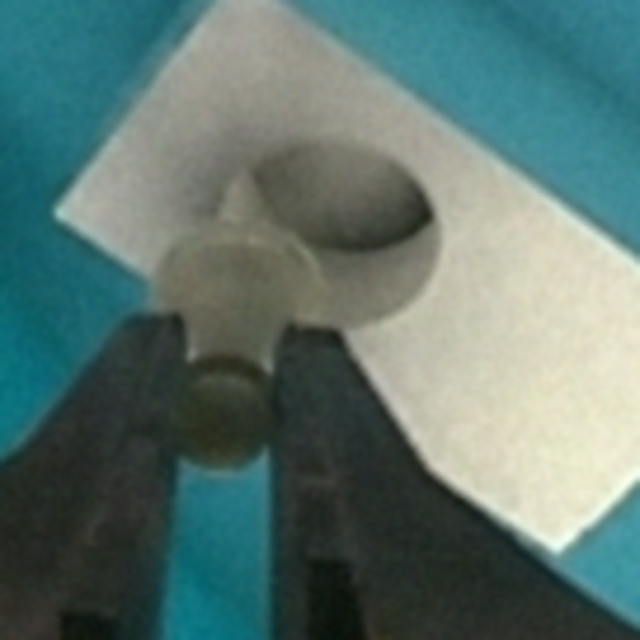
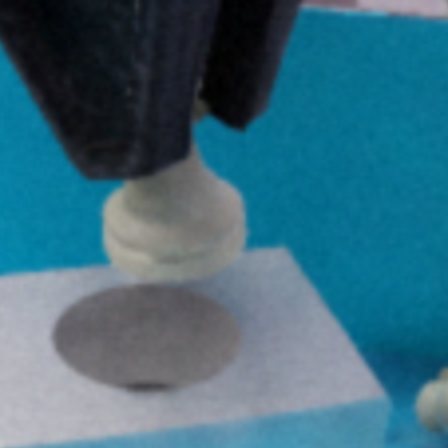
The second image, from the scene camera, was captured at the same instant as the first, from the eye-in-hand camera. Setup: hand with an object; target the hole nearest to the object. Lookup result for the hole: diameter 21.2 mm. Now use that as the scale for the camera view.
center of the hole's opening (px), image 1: (329, 235)
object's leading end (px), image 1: (239, 292)
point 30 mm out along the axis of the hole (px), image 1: (275, 418)
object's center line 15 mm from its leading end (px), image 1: (226, 387)
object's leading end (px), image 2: (175, 242)
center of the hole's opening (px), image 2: (147, 333)
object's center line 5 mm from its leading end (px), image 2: (172, 204)
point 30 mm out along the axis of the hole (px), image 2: (150, 74)
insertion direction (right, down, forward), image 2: [0.06, 0.88, 0.46]
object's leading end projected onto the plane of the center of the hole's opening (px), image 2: (173, 300)
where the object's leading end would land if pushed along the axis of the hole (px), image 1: (254, 250)
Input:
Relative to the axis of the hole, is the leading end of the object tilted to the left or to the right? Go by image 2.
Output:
right
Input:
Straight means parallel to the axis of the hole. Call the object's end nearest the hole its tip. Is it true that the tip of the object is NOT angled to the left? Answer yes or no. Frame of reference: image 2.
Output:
yes
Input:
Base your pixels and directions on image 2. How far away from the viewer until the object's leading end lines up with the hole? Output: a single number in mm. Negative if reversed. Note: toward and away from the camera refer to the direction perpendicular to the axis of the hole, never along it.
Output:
-7
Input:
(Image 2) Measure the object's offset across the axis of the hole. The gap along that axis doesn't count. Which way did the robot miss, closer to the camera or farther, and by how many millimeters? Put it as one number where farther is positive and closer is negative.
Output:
+7 mm
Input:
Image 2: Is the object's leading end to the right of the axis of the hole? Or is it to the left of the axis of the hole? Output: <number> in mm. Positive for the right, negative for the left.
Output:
+3
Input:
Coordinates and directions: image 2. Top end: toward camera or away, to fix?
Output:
away
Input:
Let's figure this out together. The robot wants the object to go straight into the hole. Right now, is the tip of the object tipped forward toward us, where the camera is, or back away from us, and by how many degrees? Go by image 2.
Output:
Back away from us, 4 degrees.
